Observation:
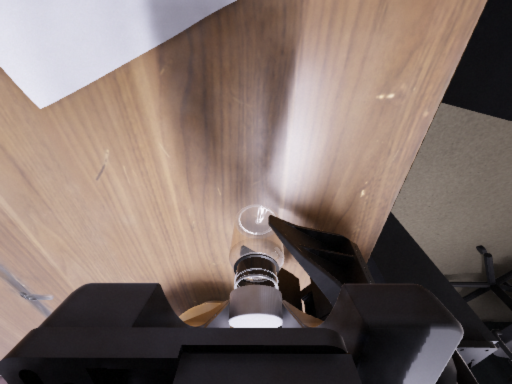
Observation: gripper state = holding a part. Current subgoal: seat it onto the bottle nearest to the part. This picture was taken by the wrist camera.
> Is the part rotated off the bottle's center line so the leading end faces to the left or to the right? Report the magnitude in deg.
left, 1°

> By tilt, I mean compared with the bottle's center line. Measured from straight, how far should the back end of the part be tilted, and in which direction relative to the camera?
10°, toward the camera

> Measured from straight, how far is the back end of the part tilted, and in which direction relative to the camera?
10°, away from the camera

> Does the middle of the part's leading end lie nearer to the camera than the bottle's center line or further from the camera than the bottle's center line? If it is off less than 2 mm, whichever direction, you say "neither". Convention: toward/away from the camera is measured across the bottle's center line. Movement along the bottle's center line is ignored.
neither
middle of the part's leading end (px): (256, 295)
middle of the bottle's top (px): (256, 289)
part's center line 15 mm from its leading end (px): (257, 318)
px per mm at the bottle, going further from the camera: 0.8
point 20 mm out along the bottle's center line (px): (255, 318)
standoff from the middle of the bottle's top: 3.8 mm
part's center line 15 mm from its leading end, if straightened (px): (256, 316)
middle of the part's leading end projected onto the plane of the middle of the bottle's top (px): (257, 290)
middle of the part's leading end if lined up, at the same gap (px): (256, 294)
